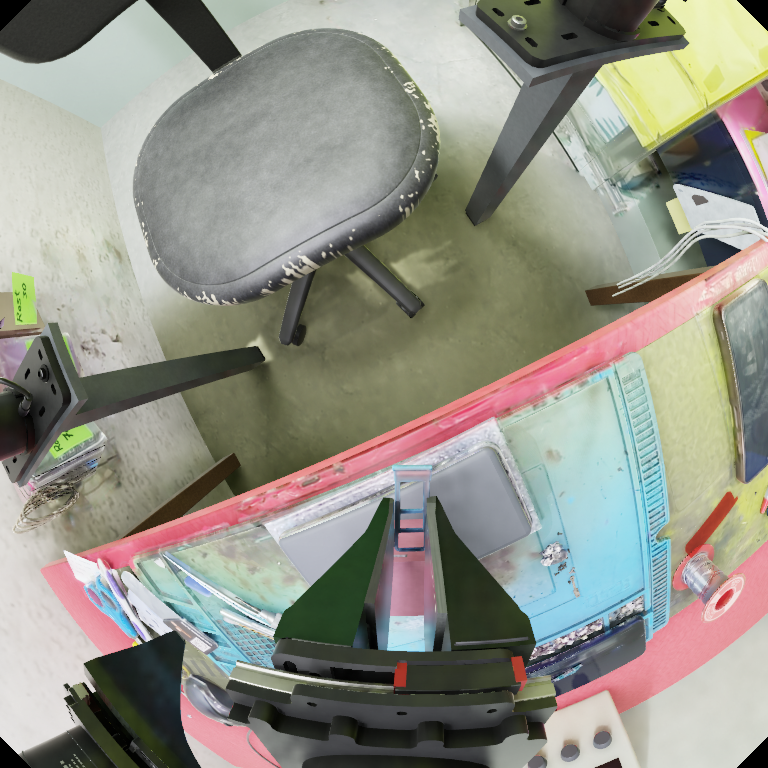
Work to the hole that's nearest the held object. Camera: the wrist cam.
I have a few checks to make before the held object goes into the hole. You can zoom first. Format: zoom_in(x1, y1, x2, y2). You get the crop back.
zoom_in(320, 450, 540, 670)
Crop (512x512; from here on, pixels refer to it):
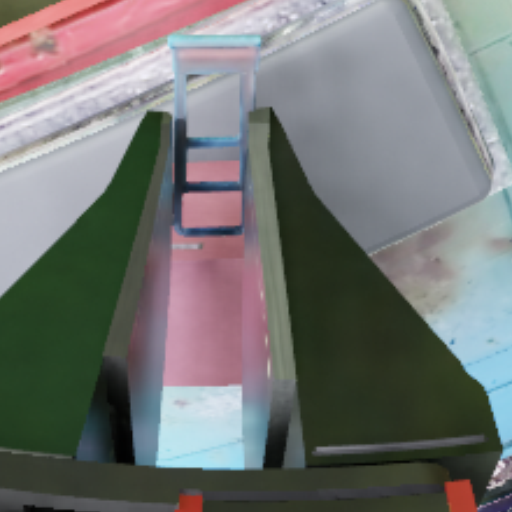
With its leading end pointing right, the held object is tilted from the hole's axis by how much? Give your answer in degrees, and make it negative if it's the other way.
-4
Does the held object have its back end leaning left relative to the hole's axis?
No
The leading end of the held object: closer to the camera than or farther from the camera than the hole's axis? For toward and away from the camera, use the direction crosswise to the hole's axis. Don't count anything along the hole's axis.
Closer
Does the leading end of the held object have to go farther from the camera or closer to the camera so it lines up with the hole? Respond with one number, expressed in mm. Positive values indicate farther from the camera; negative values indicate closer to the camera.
+17.2
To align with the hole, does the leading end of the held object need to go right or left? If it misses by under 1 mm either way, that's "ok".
Left
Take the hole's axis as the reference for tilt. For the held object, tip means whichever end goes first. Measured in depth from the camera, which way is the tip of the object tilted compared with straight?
Toward the camera
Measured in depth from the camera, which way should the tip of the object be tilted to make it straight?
Away from the camera
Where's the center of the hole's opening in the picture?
(163, 246)
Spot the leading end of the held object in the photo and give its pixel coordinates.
(210, 235)
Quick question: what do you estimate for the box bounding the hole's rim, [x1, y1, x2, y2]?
[127, 243, 198, 249]
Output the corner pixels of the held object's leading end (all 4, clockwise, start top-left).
(174, 233), (246, 233), (247, 236), (174, 236)
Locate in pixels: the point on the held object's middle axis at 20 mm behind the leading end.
(212, 146)
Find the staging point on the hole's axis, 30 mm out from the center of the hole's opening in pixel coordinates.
(153, 131)
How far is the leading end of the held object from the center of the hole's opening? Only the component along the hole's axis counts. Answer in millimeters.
14.7 mm
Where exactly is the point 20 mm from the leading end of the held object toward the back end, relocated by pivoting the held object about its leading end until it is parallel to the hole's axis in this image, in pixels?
(205, 149)
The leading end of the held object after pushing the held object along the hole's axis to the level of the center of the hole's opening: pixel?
(213, 291)
